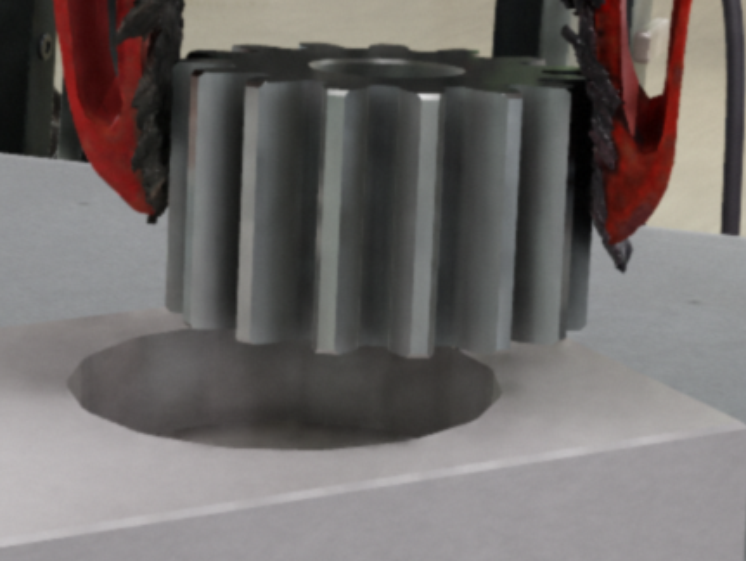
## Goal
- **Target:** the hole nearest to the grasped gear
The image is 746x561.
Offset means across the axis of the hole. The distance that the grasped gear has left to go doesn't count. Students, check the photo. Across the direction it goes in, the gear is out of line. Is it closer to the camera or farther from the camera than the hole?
Closer
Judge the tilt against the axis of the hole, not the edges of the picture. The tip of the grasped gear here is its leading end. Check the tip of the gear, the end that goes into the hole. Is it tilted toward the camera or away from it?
Toward the camera
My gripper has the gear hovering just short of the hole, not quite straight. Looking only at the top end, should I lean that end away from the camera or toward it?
Toward the camera.
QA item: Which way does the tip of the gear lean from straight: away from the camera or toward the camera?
The tip leans 5° toward the camera.
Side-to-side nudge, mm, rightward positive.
-9.1 mm
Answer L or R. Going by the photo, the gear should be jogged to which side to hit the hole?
L
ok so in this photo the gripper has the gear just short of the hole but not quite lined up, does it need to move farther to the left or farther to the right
farther to the left
